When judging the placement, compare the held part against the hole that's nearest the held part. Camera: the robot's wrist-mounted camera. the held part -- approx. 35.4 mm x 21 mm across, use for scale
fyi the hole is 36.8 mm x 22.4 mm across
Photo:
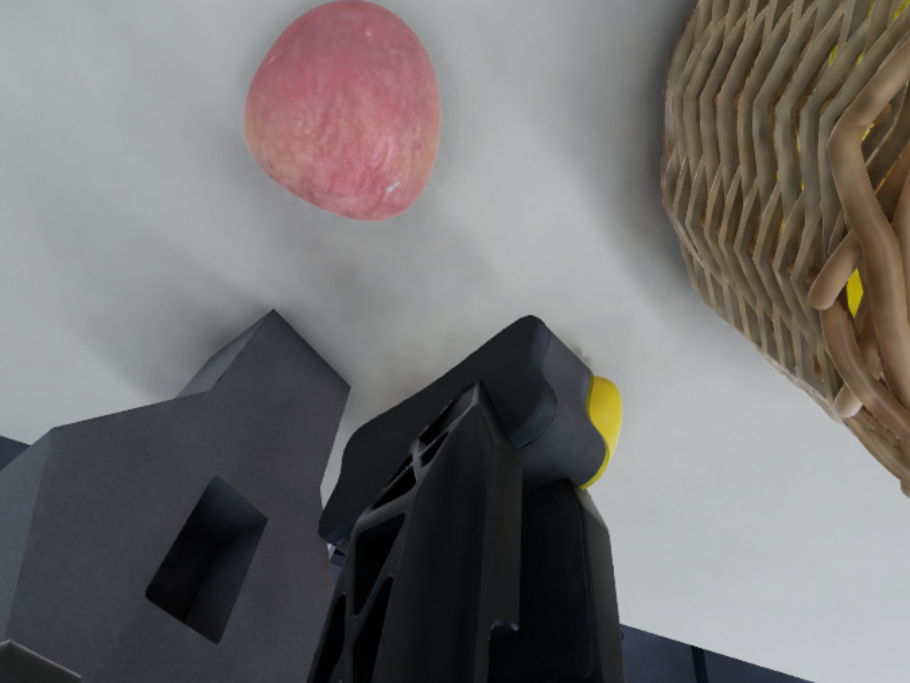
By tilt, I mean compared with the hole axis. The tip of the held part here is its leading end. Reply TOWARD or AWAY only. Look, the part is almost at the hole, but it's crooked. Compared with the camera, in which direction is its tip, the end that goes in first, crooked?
AWAY
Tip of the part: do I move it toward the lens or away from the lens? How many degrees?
Toward the lens, 11°
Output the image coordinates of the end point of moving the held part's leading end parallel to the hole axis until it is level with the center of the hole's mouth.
(273, 549)
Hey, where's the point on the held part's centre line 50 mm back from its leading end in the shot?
(498, 421)
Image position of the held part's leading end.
(357, 502)
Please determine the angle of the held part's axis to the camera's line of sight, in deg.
44 deg
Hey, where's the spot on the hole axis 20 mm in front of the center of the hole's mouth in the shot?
(267, 519)
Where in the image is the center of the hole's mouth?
(215, 550)
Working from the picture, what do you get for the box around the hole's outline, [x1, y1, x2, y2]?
[142, 472, 269, 647]
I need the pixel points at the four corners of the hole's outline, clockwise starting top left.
(214, 472), (269, 518), (217, 647), (142, 595)
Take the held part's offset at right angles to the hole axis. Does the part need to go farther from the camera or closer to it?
Closer to the camera, by 18.3 mm.
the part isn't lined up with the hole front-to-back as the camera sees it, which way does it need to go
forward, toward the camera
